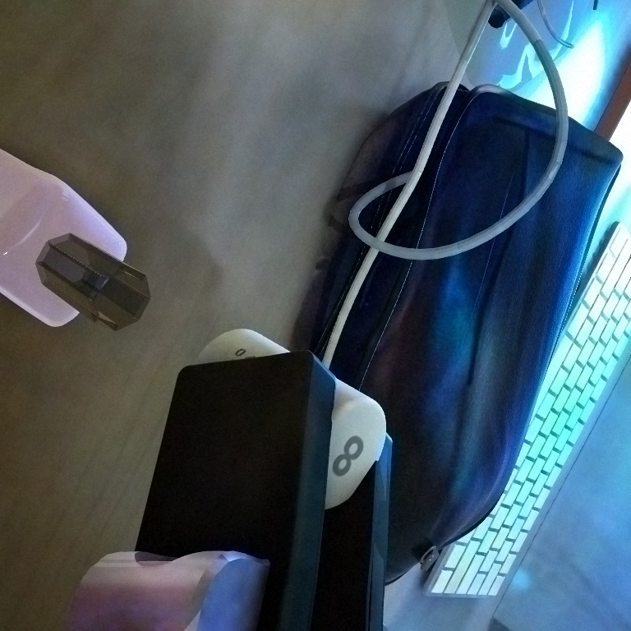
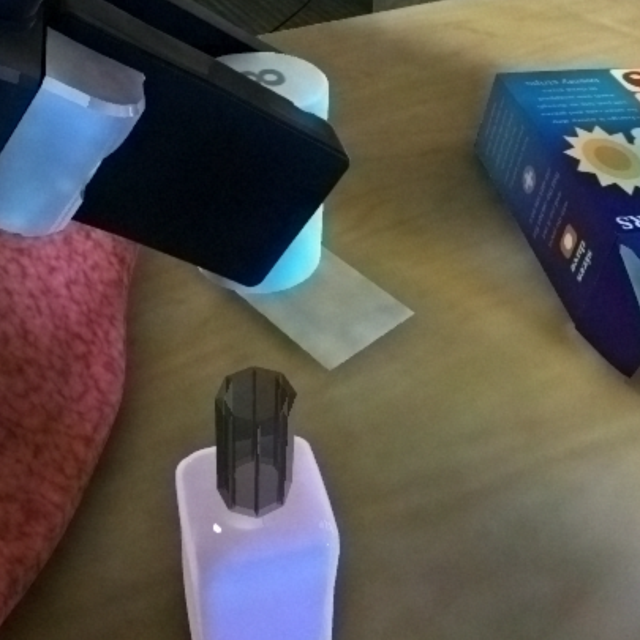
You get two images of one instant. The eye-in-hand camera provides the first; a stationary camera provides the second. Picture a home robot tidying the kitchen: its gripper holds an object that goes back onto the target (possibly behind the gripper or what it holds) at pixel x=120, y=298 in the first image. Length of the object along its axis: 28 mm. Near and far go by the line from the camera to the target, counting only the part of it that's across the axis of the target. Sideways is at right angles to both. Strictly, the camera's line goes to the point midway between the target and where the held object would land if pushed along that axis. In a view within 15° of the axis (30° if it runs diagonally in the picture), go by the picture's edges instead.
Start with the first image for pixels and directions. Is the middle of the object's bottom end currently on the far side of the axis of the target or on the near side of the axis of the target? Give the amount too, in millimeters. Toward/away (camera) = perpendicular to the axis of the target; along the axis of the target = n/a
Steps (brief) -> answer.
The first image: leading end at [229, 378], target at [120, 298]
The second image: leading end at [257, 252], target at [255, 395]
Let g be the gap along the axis, d the offset away from the first image's camera, and s the offset downward in the first image
s ≈ 0.8 mm
In the first image it looks 21.8 mm out along the axis: 0.57 g + 0.82 d = 21.8
In the second image it looks 19.7 mm out along the axis: 0.67 g - 0.71 d - 0.22 s = 19.7
Solving: g = 33.3 mm, d = 3.4 mm
So: 3.4 mm to the far side
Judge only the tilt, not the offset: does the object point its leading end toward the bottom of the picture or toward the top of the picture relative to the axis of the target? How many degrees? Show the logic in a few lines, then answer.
Leading end at [229, 378]
20 mm back along its center line: [311, 432]
If it were straight, that would be at [311, 434]
The difference has a component of 1.8 px toward the top of the picture
At about 6.89 px/mm, that's 1.8 / 6.89 = 0.3 mm
Its rear end leans asin(0.3 / 20) = 1° that way, so its leading end points toward the bottom of the picture
So: 1° down
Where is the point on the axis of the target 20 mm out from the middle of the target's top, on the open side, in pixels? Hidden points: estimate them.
[176, 336]
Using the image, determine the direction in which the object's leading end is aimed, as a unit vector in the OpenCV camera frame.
[-0.69, -0.33, 0.65]
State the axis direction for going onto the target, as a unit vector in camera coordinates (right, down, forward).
[-0.68, -0.35, 0.64]
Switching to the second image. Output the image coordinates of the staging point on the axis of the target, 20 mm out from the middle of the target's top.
[256, 306]
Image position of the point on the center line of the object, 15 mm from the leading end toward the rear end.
[258, 163]
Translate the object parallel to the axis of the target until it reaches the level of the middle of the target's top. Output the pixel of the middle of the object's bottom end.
[257, 411]
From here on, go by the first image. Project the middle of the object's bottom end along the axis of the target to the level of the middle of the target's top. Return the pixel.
[129, 309]
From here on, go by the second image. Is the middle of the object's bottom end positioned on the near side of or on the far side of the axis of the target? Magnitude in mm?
3.3 mm to the near side
